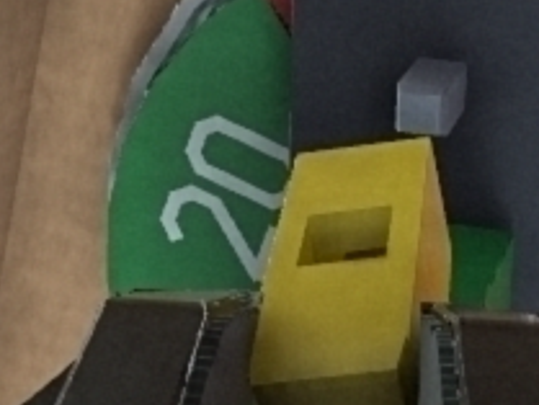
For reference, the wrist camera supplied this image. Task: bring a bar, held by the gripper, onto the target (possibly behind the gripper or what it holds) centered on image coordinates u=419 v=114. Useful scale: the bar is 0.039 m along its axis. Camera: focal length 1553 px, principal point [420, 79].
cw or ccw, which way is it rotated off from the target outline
ccw

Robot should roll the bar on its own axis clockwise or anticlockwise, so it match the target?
clockwise

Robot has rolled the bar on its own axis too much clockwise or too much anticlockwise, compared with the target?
anticlockwise

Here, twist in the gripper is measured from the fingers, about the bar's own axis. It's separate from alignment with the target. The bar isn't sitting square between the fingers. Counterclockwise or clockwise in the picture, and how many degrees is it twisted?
Counterclockwise, 13°

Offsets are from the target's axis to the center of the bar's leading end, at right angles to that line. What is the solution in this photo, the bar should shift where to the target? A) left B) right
A

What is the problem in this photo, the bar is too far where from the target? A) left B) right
B

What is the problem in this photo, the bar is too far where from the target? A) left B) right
B

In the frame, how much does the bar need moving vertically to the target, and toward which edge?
1 mm, toward the top edge

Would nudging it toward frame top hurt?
No

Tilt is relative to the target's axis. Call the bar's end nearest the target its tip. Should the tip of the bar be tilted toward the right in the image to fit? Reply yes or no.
yes

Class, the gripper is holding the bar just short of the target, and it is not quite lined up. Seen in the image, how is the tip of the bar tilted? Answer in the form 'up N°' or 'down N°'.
up 7°

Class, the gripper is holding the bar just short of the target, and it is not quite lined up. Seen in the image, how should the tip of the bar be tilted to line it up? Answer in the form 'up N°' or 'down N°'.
down 7°

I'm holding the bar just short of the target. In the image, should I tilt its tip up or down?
Down
